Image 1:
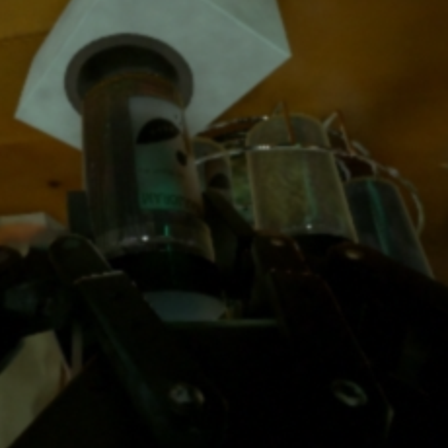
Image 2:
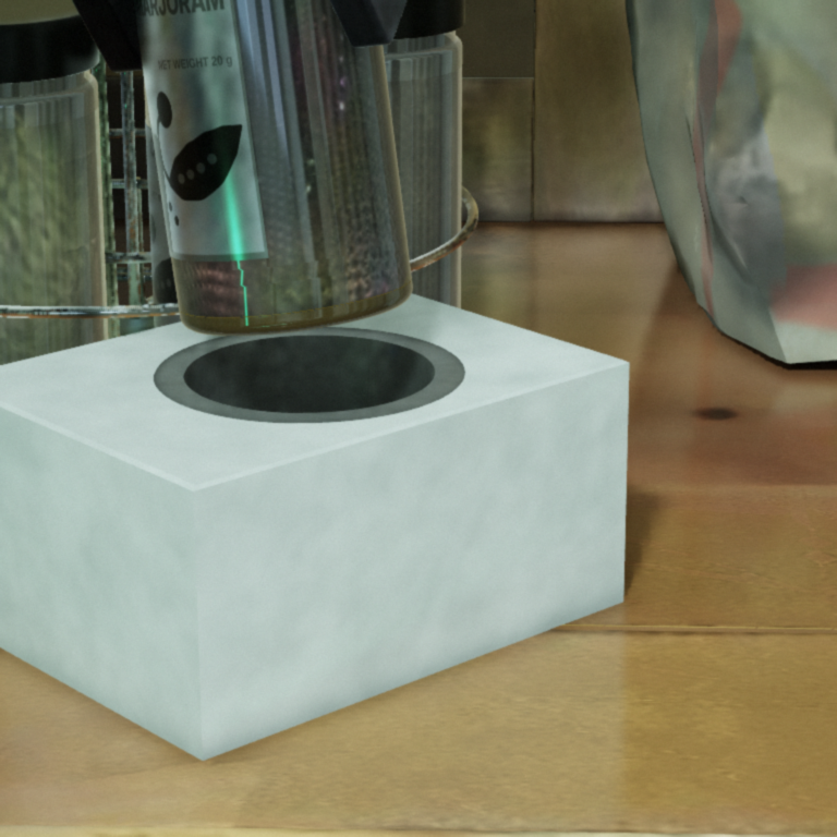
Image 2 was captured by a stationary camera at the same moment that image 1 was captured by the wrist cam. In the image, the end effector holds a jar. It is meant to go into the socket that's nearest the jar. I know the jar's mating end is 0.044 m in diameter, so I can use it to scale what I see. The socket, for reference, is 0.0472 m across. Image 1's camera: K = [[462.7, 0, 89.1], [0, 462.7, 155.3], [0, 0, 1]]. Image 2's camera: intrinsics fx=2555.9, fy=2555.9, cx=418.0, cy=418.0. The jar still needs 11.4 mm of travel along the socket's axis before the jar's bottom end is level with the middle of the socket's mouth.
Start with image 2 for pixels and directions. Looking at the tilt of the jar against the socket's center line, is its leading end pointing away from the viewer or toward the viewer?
toward
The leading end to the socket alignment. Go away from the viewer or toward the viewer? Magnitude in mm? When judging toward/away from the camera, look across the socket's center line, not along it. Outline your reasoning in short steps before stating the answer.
Image 2: leading end at (298, 313), socket at (309, 372)
Image 1: leading end at (131, 106), socket at (127, 88)
Let g be the gap along the axis, d the offset away from image 2's camera, and s the offset to the right in image 2
s ≈ -1.9 mm
In image 2 it looks 11.1 mm out along the axis: 0.95 g + 0.31 d = 11.1
In image 1 it looks 7.5 mm out along the axis: 0.65 g + 0.71 d + 0.27 s = 7.5
Solving: g = 11.4 mm, d = 0.8 mm
So: toward, 0.8 mm
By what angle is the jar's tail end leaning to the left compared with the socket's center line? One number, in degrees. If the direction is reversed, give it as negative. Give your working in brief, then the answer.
Leading end at (298, 313)
50 mm back along its center line: (261, 45)
If it were straight, that would be at (292, 47)
The difference has a component of 31.1 px to the left
At about 5.51 px/mm, that's 31.1 / 5.51 = 5.6 mm
Its tail end leans asin(5.6 / 50) = 6° that way, so its leading end points to the right
So: +6
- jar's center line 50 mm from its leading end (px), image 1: (142, 205)
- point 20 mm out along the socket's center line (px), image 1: (124, 119)
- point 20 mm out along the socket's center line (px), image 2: (307, 269)
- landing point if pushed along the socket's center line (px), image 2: (299, 370)
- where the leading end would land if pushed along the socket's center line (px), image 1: (132, 89)
